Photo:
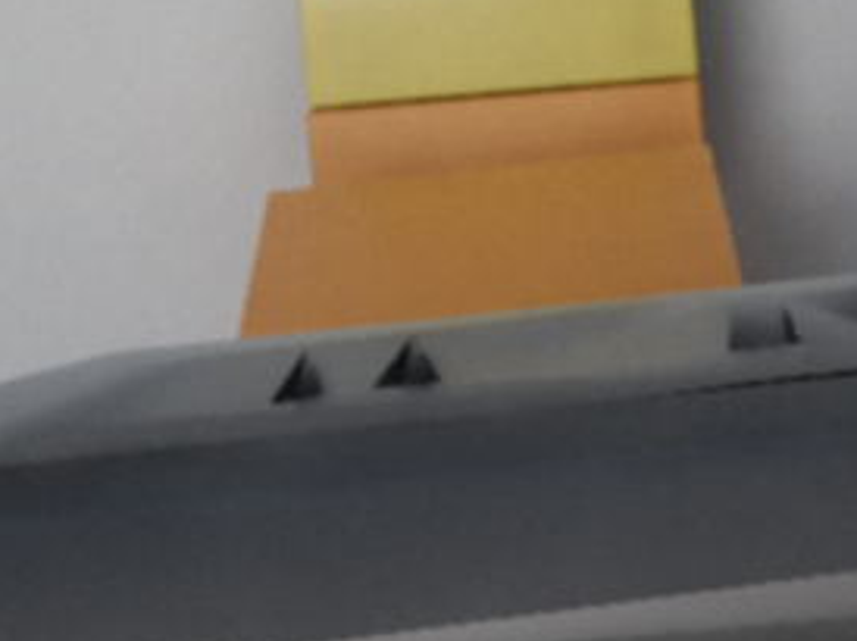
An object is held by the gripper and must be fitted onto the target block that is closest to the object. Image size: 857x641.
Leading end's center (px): (512, 364)
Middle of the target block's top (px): (518, 291)
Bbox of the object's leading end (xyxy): [267, 142, 744, 572]
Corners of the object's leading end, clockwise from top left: (267, 191), (708, 142), (744, 527), (328, 572)
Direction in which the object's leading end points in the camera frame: [-0.02, -0.33, 0.94]
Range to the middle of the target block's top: 24.2 cm
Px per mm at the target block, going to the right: 9.8
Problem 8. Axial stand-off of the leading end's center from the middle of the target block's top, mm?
Unclear when looking along the axis: about 18 to 44 mm. A look from the side would help.
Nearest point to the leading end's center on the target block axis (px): (508, 330)
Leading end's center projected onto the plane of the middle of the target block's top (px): (522, 322)
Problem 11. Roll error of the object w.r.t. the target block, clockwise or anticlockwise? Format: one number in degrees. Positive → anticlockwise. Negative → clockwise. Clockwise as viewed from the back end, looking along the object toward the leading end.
1
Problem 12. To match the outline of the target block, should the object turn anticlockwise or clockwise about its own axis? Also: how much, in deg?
1 degree clockwise
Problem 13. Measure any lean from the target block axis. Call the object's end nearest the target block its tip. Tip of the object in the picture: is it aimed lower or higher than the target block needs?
higher
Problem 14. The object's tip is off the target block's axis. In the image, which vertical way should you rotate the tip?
Down
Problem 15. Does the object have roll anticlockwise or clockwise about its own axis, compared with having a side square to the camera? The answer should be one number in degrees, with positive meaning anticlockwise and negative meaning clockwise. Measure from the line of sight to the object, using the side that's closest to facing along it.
5
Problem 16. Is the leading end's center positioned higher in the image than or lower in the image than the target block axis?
Lower
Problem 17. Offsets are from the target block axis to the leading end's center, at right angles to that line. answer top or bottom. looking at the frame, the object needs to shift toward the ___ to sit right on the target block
top
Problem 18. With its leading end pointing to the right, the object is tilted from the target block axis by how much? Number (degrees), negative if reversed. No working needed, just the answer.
-3
